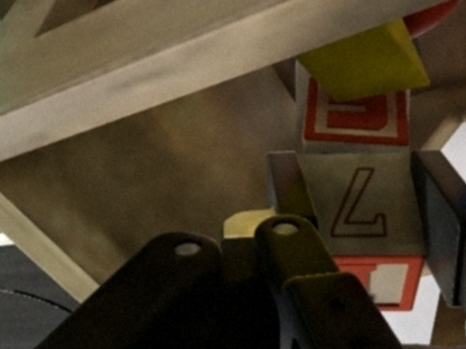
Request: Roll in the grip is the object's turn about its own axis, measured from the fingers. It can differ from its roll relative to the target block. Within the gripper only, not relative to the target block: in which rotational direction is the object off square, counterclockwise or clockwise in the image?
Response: Counterclockwise

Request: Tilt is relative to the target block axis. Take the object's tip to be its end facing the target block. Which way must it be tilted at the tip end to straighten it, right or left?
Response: right

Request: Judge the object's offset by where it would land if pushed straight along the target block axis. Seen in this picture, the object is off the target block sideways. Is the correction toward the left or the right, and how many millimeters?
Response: Toward the right, 0.6 mm

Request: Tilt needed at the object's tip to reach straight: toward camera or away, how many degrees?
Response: Away, 9°

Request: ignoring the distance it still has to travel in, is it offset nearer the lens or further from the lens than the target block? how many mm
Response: nearer the lens, 9.9 mm
